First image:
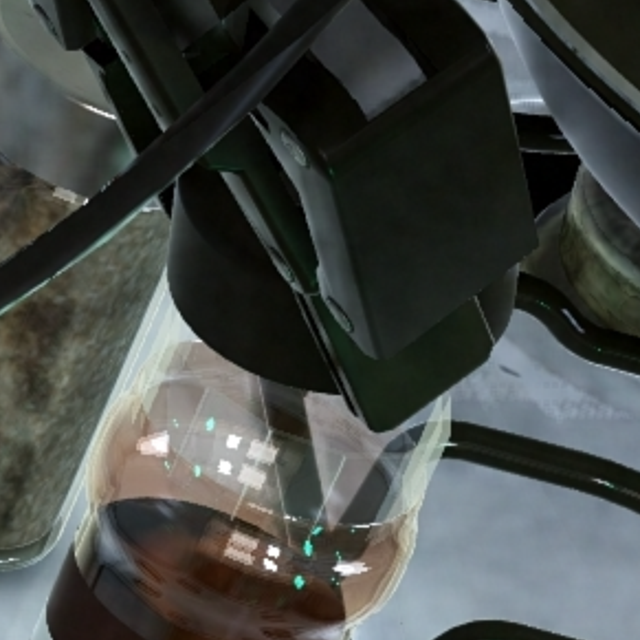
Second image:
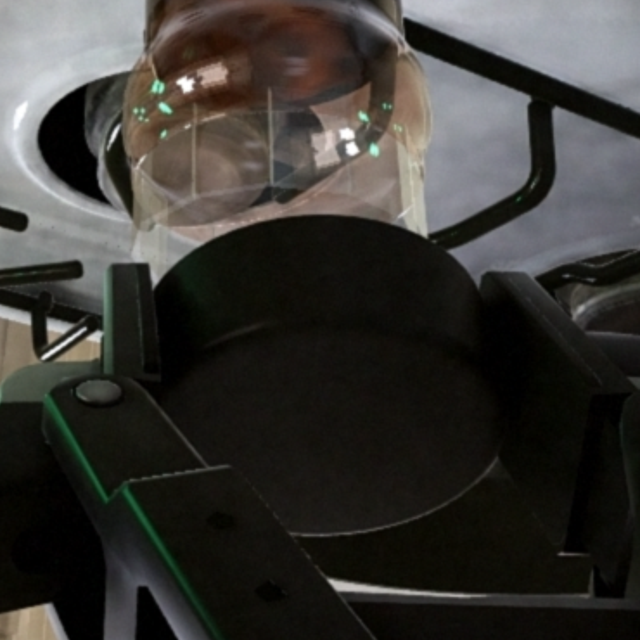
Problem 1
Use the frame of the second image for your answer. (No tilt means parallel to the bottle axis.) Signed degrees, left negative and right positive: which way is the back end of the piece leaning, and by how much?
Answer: +3°
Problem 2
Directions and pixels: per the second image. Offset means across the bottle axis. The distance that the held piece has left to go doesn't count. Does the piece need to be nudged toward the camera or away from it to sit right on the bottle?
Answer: Toward it
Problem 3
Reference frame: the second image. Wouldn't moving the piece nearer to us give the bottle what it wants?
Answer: Yes
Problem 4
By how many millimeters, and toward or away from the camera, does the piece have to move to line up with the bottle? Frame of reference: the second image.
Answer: 4.5 mm toward the camera.
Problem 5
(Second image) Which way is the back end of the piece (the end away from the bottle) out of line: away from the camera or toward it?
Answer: Toward it
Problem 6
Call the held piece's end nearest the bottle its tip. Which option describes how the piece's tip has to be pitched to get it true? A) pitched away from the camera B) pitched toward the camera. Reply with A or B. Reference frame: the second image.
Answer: B
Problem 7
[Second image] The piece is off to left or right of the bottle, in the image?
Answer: Right
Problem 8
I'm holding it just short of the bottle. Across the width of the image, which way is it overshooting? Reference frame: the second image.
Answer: To the right.
